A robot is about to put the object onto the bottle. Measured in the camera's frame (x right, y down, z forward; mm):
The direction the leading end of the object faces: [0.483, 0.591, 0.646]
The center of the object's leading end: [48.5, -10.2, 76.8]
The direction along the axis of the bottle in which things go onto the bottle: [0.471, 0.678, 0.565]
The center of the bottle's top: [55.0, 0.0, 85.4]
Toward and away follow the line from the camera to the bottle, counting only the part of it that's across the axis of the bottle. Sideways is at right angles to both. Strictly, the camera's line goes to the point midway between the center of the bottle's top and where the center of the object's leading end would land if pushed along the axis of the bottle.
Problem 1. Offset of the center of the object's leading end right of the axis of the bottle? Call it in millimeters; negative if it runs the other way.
1
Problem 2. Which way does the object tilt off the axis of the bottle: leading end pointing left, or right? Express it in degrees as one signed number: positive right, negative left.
-1
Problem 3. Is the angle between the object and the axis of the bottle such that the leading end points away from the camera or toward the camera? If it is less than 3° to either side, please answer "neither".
away
